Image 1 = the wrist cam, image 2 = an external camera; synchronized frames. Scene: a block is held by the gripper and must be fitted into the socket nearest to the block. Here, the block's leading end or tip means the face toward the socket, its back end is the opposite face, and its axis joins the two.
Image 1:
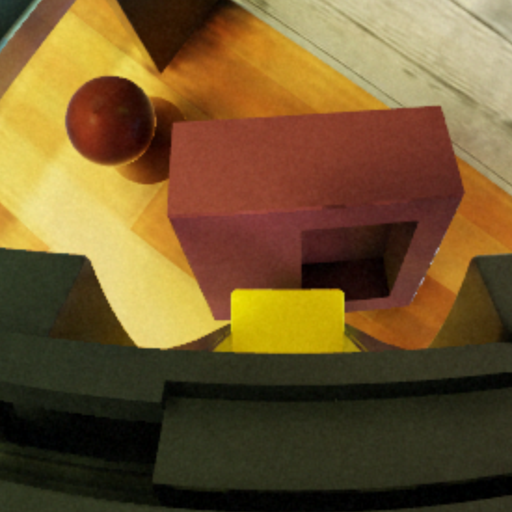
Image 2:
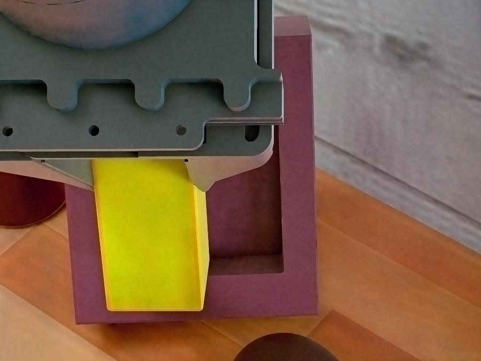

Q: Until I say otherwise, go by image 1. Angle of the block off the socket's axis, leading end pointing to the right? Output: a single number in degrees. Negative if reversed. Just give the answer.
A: 5
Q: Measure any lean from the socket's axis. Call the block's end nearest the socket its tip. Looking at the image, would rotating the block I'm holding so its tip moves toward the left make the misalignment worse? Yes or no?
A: No
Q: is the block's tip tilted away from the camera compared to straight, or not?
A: no
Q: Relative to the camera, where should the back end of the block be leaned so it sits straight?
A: Toward the camera
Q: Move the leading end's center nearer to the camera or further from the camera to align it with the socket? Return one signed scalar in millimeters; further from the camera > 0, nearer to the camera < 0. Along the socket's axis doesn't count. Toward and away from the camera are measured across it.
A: 5.7
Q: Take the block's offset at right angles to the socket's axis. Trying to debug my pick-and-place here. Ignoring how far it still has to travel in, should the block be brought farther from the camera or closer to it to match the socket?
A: Farther
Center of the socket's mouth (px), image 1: (352, 269)
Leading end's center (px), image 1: (288, 300)
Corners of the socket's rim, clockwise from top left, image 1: (300, 230), (419, 220), (389, 297), (301, 304)
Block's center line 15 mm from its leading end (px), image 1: (288, 348)
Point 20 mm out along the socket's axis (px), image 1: (359, 327)
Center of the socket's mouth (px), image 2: (228, 178)
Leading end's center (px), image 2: (157, 177)
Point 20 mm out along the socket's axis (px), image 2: (227, 198)
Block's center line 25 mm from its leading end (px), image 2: (148, 222)
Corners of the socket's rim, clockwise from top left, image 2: (169, 80), (277, 76), (284, 273), (180, 277)
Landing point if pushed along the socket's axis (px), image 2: (159, 167)
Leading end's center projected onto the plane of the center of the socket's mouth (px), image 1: (286, 269)
